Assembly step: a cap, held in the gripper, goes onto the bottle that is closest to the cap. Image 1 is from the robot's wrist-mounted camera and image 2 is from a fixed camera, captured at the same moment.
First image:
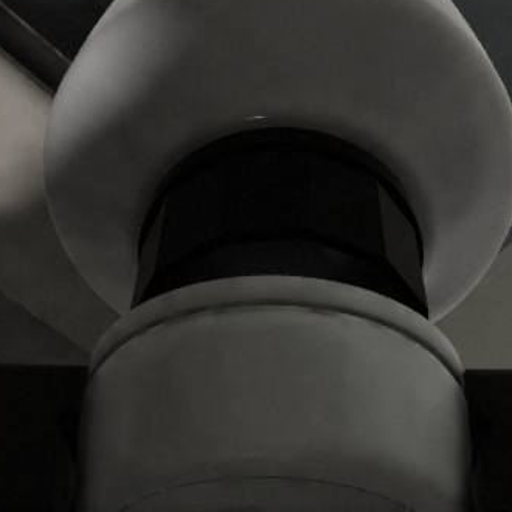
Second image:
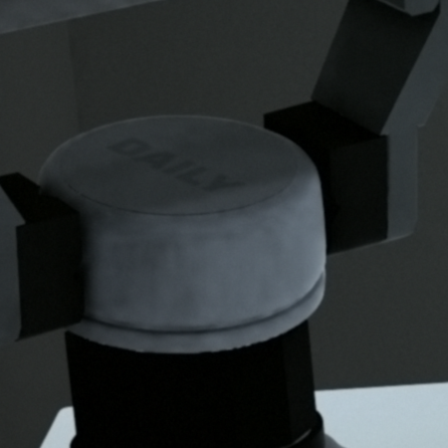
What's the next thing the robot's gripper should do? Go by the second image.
Swing the cap's tail end 5° to the left and 12° away from the viewer, pivoting on its leading end. Then push it straight on.
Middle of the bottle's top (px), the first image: (279, 349)
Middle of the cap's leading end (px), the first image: (276, 386)
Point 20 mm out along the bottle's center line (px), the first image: (277, 493)
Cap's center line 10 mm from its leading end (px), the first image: (273, 471)
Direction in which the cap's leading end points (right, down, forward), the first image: [0.02, -0.76, 0.65]
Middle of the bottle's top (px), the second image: (185, 326)
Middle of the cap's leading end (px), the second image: (179, 288)
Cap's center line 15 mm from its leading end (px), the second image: (179, 189)
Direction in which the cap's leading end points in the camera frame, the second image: [-0.03, 0.90, 0.43]
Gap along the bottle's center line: 5.7 mm
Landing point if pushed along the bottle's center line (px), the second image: (183, 327)
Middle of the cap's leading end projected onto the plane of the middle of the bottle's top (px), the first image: (276, 350)
